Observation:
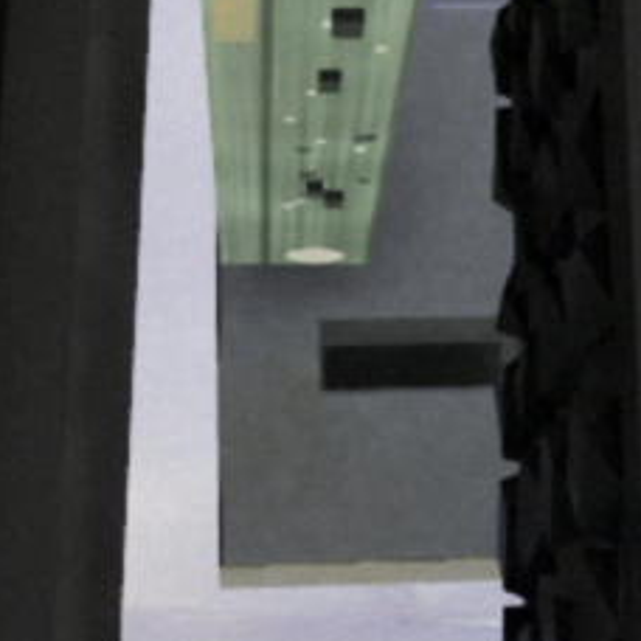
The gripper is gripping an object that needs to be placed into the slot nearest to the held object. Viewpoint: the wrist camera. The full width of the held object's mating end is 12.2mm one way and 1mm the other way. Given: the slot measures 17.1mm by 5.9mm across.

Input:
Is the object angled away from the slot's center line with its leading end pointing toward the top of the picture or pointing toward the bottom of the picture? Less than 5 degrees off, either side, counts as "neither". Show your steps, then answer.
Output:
Leading end at (295, 258)
50 mm back along its center line: (306, 76)
If it were straight, that would be at (319, 89)
The difference has a component of 13.1 px toward the top of the picture
At about 15.69 px/mm, that's 13.1 / 15.69 = 0.8 mm
Its rear end leans asin(0.8 / 50) = 1° that way, so its leading end points toward the bottom of the picture
=> neither

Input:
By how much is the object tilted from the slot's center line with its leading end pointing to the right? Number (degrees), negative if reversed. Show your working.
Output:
Leading end at (295, 258)
50 mm back along its center line: (306, 76)
If it were straight, that would be at (319, 89)
The difference has a component of 13.3 px to the left
At about 16.24 px/mm, that's 13.3 / 16.24 = 0.8 mm
Its rear end leans asin(0.8 / 50) = 1° that way, so its leading end points to the right
=> 1

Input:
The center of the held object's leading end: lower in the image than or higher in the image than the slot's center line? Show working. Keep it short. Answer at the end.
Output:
Leading end at (295, 258), slot at (420, 352)
Gap along the axis ≈ 7.3 mm
Pushed straight in, it lands at (292, 276)
Its miss has a component of 75.2 px toward the top of the picture
Scale that way ≈ 11.84 px/mm
Offset = 75.2 / 11.84 = 6.4 mm
=> Higher
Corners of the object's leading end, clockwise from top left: (220, 251), (369, 252), (369, 265), (220, 264)
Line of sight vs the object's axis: 13 degrees
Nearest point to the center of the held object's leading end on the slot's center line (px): (427, 337)
